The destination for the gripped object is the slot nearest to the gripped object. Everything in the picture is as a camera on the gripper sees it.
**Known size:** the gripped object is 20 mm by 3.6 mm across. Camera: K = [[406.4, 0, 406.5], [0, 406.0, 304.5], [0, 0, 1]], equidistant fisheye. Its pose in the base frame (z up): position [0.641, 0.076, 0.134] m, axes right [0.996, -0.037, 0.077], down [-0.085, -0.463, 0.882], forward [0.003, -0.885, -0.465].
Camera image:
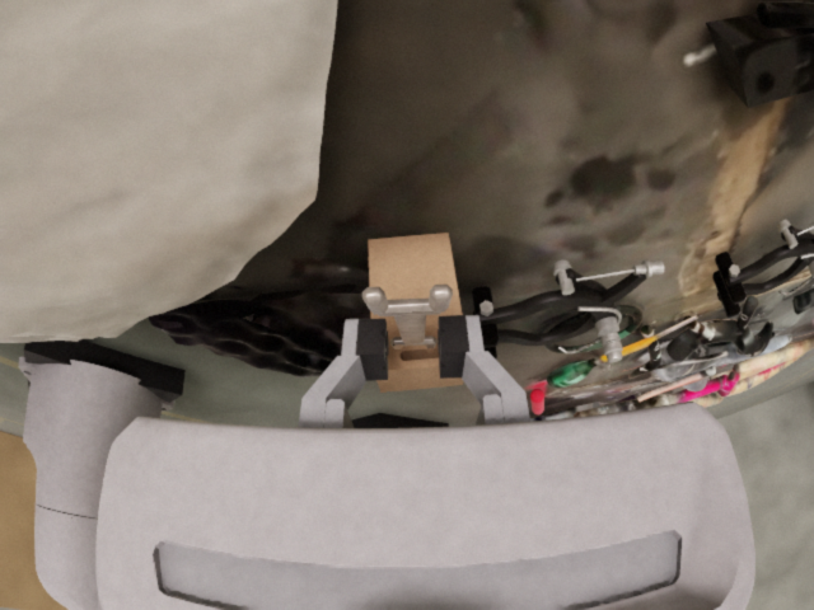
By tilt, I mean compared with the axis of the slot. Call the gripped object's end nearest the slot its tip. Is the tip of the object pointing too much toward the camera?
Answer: No

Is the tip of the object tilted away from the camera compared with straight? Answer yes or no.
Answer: yes

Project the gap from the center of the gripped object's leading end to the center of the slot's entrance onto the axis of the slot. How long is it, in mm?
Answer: 1 mm

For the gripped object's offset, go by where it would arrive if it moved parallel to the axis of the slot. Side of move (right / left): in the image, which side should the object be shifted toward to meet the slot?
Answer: Right

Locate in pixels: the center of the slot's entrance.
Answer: (423, 354)

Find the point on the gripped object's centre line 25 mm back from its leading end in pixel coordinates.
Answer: (413, 338)

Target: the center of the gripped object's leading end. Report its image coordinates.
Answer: (414, 345)

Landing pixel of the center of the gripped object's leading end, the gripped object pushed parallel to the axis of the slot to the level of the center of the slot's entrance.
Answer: (414, 346)

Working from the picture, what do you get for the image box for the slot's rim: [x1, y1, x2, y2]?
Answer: [399, 347, 446, 361]

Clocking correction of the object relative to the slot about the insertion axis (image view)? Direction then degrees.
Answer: CCW 4 deg

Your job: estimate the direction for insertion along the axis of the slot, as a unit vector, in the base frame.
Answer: [0.00, -1.00, 0.00]

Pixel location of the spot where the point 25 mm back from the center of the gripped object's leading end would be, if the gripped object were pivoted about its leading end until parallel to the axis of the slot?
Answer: (413, 322)

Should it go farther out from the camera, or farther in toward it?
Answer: Farther in toward the camera, 4 mm.

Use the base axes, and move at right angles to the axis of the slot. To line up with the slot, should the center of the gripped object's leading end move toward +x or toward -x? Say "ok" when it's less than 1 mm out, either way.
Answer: +x

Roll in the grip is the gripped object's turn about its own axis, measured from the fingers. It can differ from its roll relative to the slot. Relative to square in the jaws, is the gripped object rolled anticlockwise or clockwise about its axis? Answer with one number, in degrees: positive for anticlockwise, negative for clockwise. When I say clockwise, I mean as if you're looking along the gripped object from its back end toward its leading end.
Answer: 0
